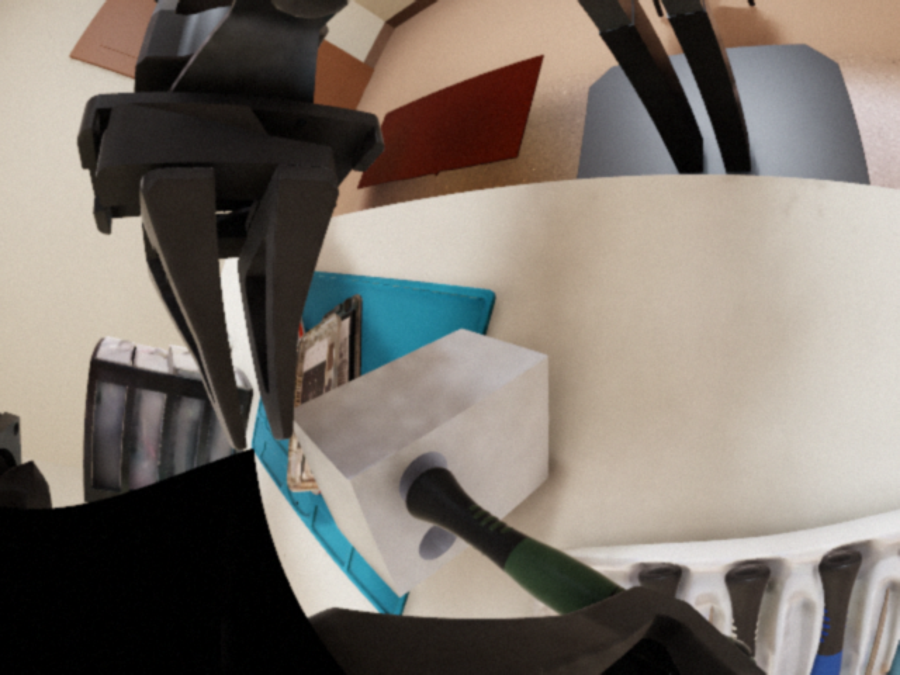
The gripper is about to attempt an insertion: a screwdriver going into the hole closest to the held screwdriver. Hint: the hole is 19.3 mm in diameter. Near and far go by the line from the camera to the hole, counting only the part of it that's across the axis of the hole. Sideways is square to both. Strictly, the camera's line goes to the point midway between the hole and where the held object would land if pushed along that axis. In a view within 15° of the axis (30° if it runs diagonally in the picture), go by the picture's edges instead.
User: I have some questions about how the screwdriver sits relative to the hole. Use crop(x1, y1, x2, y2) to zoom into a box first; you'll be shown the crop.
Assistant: crop(330, 380, 600, 650)
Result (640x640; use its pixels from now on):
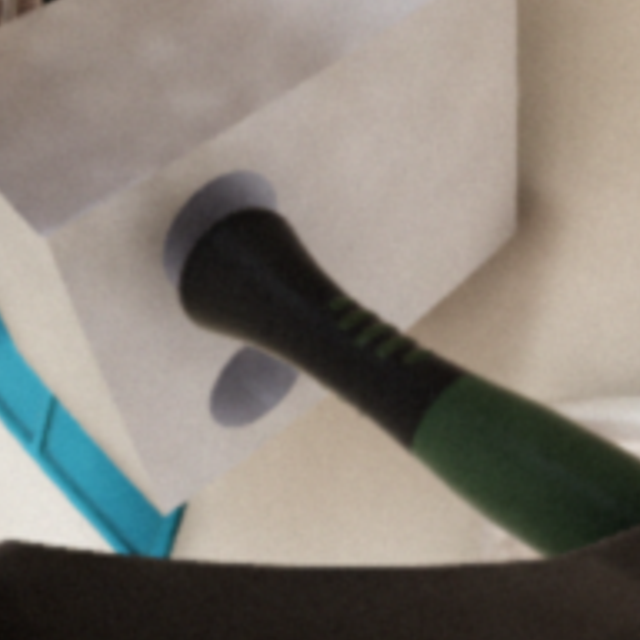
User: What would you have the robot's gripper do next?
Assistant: Shift the screwdriver 2.4 mm up in the image and 1.6 mm away from the camera. Then guide it straight in.
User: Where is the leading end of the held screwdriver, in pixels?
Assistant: (225, 260)
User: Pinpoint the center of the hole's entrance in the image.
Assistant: (222, 235)
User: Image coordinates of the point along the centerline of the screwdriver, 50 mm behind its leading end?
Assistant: (544, 478)
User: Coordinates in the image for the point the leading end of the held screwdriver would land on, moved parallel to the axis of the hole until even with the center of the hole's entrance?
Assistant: (204, 244)
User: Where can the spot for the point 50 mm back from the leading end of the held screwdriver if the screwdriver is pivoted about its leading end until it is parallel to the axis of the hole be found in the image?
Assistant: (541, 482)
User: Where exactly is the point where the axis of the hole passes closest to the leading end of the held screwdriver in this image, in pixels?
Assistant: (243, 250)
